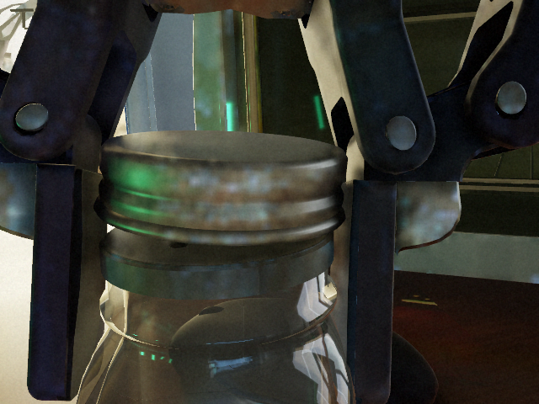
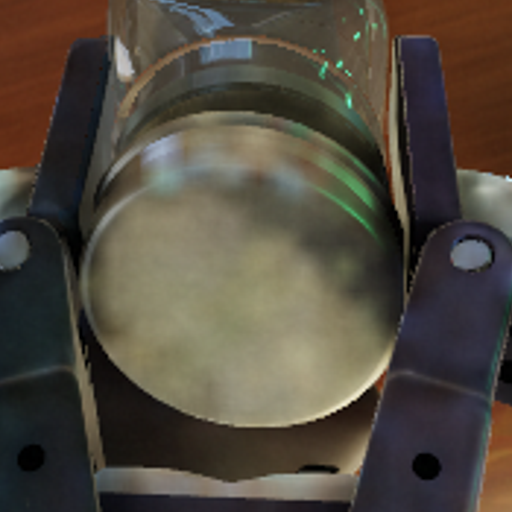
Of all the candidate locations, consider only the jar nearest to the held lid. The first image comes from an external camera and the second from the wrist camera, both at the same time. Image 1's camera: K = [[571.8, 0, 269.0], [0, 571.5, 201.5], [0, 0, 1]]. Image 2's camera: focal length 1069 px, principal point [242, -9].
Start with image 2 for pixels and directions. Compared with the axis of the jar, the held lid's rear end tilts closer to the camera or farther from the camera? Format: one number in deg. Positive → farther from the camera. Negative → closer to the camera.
-1
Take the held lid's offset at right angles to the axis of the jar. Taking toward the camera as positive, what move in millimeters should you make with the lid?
4.5 mm
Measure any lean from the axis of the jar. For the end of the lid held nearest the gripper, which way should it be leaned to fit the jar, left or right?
right
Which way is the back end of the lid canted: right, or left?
It's canted left.
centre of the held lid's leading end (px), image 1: [220, 208]
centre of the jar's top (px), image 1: [217, 228]
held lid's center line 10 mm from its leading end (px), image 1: [221, 154]
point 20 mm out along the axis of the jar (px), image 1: [209, 115]
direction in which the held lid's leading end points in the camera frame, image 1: [-0.04, 0.97, 0.22]
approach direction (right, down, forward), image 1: [0.05, 0.98, 0.20]
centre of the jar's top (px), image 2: [249, 211]
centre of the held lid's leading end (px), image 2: [248, 248]
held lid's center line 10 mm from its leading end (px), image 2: [244, 296]
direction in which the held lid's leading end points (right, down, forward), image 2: [0.05, -0.43, 0.90]
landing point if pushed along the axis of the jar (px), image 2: [247, 236]
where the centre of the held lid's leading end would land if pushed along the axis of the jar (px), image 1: [221, 222]
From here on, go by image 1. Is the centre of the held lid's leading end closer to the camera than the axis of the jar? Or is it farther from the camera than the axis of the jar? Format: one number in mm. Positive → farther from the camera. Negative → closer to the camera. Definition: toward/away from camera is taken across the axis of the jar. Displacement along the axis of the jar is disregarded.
4.5
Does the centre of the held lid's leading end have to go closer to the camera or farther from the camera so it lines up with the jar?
closer
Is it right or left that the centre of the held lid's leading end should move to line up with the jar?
left
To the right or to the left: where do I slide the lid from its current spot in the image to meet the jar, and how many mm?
To the left, 0.8 mm
